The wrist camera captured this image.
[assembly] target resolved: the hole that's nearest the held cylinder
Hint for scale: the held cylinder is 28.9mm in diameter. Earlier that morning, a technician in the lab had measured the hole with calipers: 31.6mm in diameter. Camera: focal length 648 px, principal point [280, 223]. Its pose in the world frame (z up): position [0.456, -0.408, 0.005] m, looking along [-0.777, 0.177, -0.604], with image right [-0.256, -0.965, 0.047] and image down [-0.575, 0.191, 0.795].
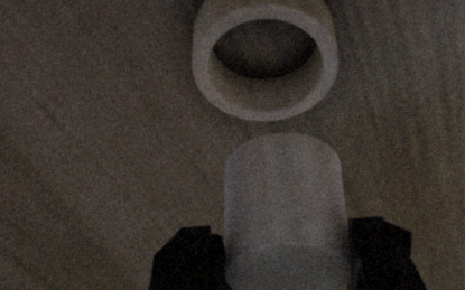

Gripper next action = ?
Swing the held cylinder's back end 5 degrees nearer to the camera, pivoting on its leading end. Move the held cylinder 2.9 mm to the left and 3.2 mm nearer to the camera. Then guide it straight in.
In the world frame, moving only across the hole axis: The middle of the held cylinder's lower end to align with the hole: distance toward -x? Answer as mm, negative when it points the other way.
-3.8
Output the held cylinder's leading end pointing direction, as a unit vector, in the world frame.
[0.08, -0.02, -1.00]
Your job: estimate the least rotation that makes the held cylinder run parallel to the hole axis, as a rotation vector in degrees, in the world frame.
[1, 4, 0]
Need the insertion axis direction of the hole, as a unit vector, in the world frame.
[0.00, 0.00, -1.00]
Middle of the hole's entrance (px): [265, 69]
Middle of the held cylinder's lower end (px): [282, 170]
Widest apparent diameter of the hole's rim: 114 px
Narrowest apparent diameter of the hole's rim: 91 px
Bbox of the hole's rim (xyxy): [208, 20, 322, 111]
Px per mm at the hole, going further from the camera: 2.9
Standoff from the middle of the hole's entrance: 35.2 mm
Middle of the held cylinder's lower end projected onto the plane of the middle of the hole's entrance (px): [276, 77]
